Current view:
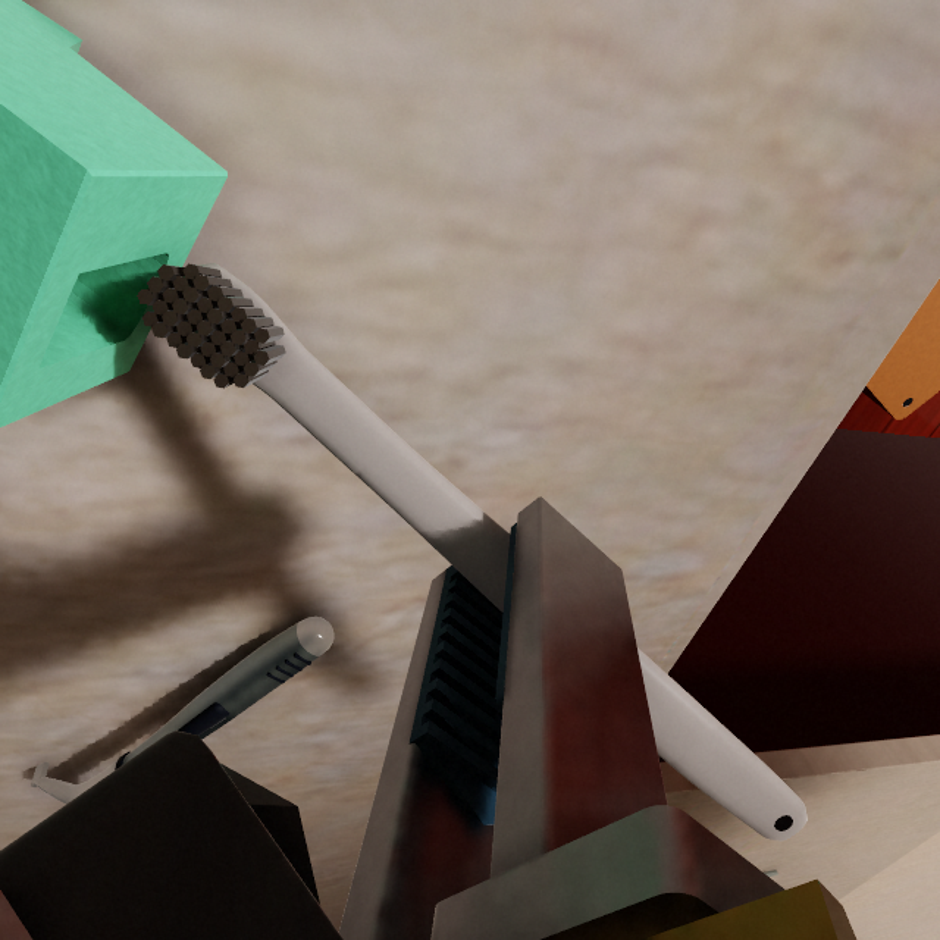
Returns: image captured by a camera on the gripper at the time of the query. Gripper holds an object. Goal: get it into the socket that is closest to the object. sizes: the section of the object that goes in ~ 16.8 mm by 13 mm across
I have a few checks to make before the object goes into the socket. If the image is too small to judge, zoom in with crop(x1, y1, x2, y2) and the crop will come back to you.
crop(20, 100, 570, 650)
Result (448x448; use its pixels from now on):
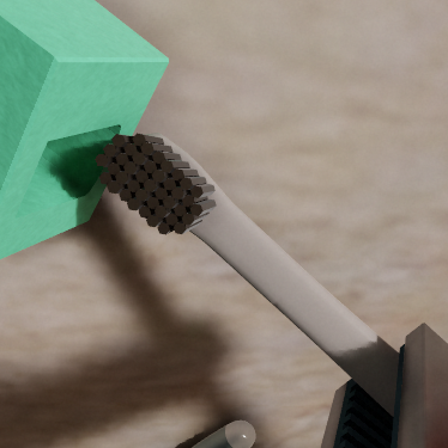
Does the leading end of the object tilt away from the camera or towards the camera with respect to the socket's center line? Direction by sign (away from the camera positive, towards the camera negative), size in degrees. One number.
-6
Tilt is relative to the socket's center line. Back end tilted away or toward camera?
away
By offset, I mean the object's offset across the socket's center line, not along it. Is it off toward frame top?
Yes
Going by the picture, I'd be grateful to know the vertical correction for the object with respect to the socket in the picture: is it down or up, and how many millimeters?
Down, 8.9 mm
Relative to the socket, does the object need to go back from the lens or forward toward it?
Forward toward the lens, 4.5 mm.
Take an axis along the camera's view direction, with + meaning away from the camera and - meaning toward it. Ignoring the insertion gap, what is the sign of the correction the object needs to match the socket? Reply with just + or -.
-
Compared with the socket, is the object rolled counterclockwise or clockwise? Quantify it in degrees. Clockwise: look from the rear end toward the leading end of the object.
15 deg clockwise
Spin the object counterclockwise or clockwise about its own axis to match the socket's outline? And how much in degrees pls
15 deg counterclockwise
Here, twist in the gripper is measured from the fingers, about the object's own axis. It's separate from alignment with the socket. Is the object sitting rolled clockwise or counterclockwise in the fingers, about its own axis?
clockwise
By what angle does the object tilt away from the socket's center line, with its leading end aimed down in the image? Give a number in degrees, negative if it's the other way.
-5
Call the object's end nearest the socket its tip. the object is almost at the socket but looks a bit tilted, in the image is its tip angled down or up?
its tip is angled up.
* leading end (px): [117, 142]
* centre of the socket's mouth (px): [72, 169]
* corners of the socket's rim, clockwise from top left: [49, 137], [125, 123], [90, 193], [13, 221]
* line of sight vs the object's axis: 75 deg
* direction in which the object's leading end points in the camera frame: [-0.71, -0.66, -0.23]
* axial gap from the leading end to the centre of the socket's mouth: 1.2 mm
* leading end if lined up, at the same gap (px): [78, 173]
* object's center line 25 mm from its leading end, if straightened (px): [225, 222]
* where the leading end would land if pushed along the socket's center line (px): [111, 138]
